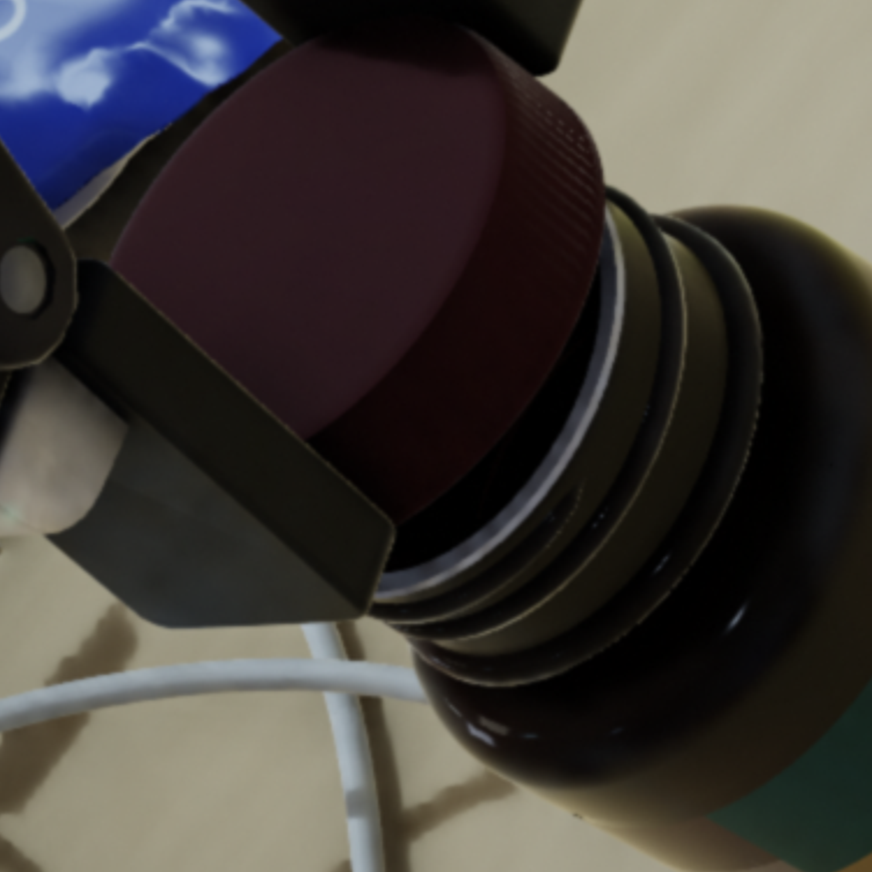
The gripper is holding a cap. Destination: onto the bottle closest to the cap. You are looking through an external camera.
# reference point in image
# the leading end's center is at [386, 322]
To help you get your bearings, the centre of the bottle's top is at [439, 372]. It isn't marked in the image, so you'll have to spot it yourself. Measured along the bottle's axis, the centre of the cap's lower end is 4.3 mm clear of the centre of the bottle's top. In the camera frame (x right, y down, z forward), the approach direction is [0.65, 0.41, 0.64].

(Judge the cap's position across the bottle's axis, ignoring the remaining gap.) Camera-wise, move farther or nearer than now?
Nearer

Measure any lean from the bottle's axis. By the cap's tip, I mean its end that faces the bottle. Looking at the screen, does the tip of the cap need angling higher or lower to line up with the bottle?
Higher
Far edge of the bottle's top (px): [314, 297]
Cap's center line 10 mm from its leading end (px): [297, 249]
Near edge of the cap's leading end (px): [529, 405]
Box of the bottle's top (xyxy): [264, 152, 619, 593]
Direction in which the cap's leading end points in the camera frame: [0.60, 0.52, 0.60]
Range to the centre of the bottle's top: 65.6 cm
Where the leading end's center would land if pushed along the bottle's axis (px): [426, 346]
